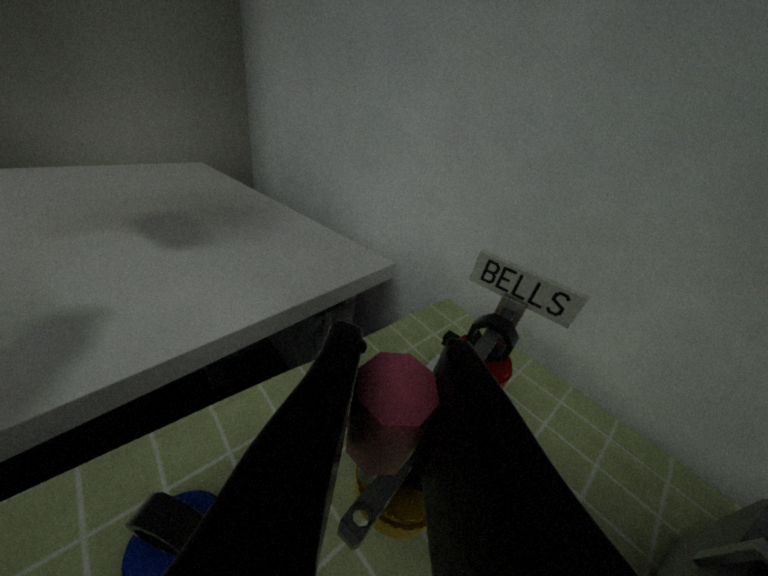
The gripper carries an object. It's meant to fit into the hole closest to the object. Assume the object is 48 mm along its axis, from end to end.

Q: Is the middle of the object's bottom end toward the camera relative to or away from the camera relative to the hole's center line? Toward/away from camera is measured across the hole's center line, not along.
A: toward

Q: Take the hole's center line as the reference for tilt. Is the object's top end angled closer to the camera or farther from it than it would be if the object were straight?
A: It's angled closer to the camera.

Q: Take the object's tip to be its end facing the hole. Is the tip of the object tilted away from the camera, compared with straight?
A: Yes

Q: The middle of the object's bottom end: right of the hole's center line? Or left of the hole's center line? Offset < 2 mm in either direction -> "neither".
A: left

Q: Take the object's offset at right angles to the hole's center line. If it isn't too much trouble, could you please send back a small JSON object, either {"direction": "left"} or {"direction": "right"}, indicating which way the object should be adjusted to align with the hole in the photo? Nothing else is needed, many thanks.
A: {"direction": "right"}
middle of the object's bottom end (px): (364, 479)
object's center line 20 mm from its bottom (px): (375, 449)
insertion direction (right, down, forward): [-0.17, 0.81, 0.56]
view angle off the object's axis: 19 deg
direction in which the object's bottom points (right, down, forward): [-0.17, 0.76, 0.63]
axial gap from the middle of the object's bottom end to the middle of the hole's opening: 29 mm
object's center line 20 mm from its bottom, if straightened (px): (375, 442)
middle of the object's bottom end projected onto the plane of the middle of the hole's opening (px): (353, 517)
